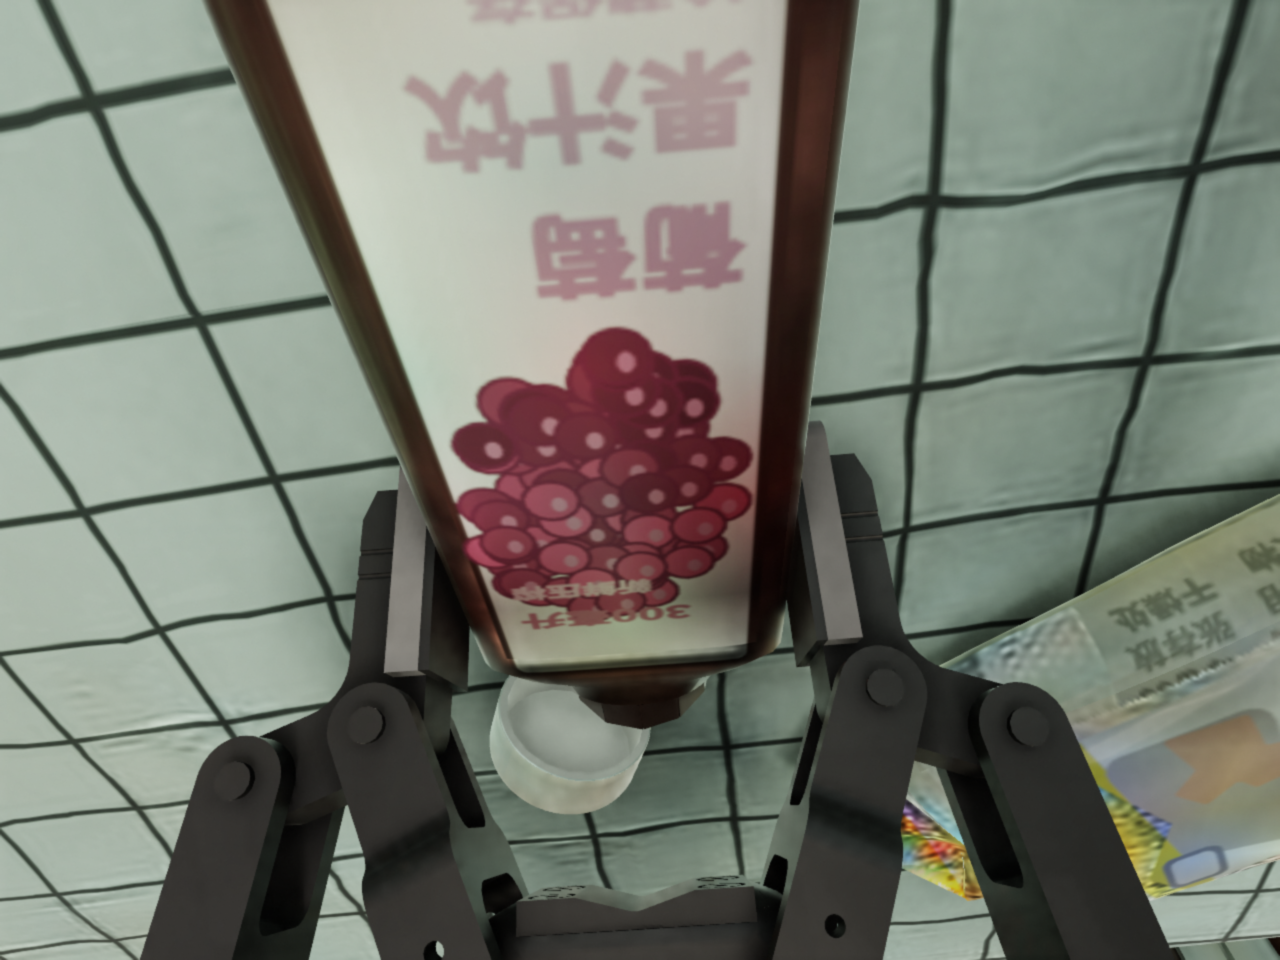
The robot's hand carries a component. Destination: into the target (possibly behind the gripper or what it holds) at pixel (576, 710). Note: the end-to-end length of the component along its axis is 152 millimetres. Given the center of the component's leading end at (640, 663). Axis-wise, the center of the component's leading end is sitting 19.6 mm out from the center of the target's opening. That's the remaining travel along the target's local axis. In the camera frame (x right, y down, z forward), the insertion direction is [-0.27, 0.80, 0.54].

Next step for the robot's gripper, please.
Swing the component's tail end 15° to the right and 18° further from the camera, pivoting on its leading end. Shift the component 10.2 mm to the left and 3.0 mm nearer to the camera. Then slide it straight in.
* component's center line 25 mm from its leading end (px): (632, 601)
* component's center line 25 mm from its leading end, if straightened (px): (672, 584)
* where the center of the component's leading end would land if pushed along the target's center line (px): (618, 717)
